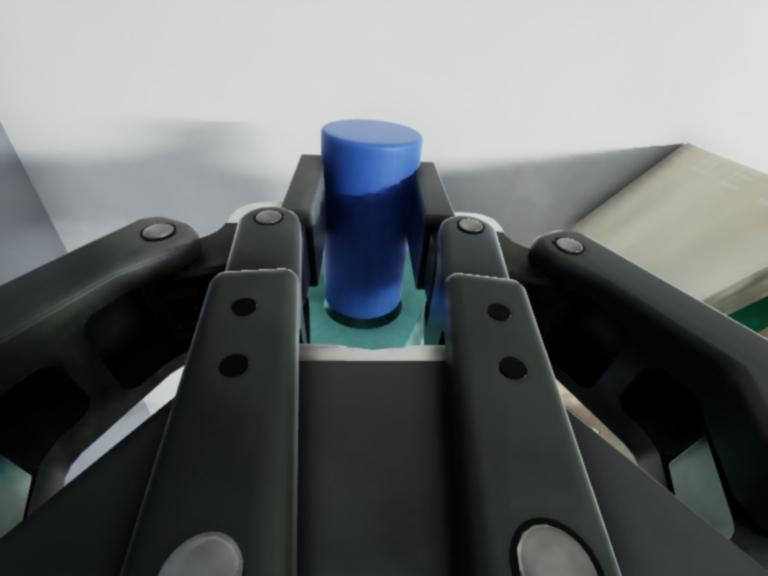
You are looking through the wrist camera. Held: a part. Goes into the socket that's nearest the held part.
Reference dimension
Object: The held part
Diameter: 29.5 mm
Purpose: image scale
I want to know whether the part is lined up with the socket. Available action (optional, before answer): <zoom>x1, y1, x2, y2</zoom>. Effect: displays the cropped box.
<zoom>200, 80, 520, 400</zoom>
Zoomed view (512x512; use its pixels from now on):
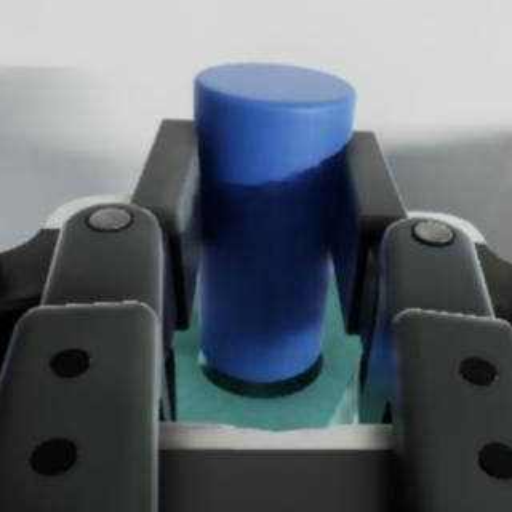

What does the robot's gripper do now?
It's lined up and straight, so push it straight in.

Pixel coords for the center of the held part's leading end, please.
(260, 343)

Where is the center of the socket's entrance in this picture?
(261, 356)

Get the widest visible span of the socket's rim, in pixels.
125 px

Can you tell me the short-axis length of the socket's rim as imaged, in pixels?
77 px

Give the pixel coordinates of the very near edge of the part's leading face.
(258, 384)

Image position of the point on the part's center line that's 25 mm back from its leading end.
(265, 252)

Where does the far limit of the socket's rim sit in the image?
(262, 321)

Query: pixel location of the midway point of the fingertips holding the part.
(268, 174)

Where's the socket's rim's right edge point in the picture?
(323, 358)

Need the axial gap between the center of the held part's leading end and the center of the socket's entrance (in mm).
4 mm

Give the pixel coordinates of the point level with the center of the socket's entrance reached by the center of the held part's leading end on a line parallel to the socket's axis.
(260, 355)
